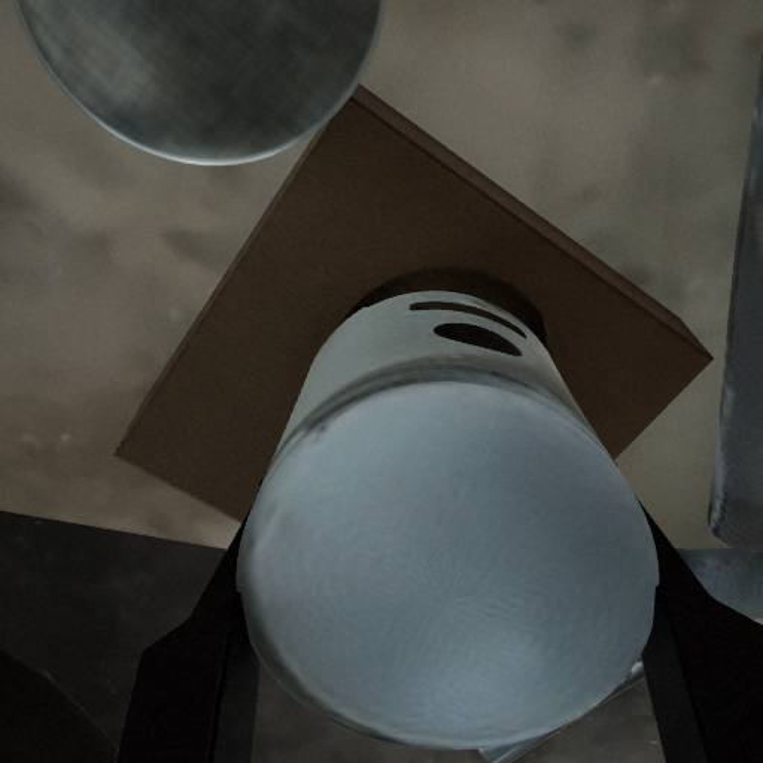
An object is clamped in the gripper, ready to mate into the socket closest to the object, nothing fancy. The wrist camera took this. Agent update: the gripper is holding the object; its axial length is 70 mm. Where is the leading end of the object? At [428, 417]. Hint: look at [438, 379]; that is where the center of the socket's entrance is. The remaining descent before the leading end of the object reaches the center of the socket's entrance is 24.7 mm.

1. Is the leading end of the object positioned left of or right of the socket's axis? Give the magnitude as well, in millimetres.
left, 3.3 mm

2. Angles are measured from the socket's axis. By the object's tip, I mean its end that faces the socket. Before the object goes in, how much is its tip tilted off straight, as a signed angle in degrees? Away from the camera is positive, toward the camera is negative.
+9°

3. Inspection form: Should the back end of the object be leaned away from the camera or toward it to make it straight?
The back end should be leaned 9° away from the camera.

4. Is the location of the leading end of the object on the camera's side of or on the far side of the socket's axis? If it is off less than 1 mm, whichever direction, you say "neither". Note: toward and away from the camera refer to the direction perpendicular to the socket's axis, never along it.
camera's side

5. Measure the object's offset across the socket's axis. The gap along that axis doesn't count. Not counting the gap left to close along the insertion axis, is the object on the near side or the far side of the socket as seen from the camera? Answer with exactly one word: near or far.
near

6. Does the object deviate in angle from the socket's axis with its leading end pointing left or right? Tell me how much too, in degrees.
0 degrees

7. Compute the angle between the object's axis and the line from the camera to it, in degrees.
21 degrees

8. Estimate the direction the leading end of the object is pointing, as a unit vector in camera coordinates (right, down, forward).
[0.02, -0.32, 0.95]

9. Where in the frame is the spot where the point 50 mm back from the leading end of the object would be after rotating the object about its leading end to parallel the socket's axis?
[447, 573]

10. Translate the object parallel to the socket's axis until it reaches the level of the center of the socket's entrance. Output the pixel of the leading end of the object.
[422, 366]
